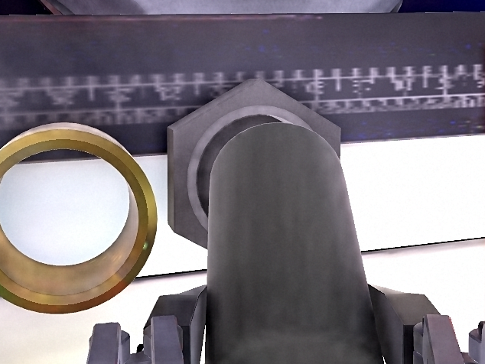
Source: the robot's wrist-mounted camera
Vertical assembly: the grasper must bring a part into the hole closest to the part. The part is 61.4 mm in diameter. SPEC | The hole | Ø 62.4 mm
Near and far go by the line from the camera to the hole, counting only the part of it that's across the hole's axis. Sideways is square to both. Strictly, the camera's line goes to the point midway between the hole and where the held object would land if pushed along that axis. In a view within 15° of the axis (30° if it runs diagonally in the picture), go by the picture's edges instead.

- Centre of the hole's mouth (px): [259, 178]
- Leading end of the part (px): [276, 180]
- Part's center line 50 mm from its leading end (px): [282, 244]
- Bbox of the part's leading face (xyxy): [210, 120, 342, 235]
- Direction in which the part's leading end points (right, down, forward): [-0.01, -0.45, 0.89]
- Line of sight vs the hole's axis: 18.2°
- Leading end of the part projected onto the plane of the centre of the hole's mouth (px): [267, 176]

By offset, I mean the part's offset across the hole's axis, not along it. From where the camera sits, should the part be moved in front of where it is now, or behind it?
in front

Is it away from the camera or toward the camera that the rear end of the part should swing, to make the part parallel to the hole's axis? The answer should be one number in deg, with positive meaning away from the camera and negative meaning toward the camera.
+2.7

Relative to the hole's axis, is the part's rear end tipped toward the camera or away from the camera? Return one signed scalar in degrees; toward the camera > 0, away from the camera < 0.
+2.7

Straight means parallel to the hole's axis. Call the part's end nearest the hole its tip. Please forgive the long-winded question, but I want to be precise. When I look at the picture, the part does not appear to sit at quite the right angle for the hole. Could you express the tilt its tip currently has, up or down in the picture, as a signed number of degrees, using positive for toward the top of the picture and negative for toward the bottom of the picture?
+25.5°

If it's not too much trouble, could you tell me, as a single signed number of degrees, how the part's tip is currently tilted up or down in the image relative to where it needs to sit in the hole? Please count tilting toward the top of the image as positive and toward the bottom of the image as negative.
+25.5°
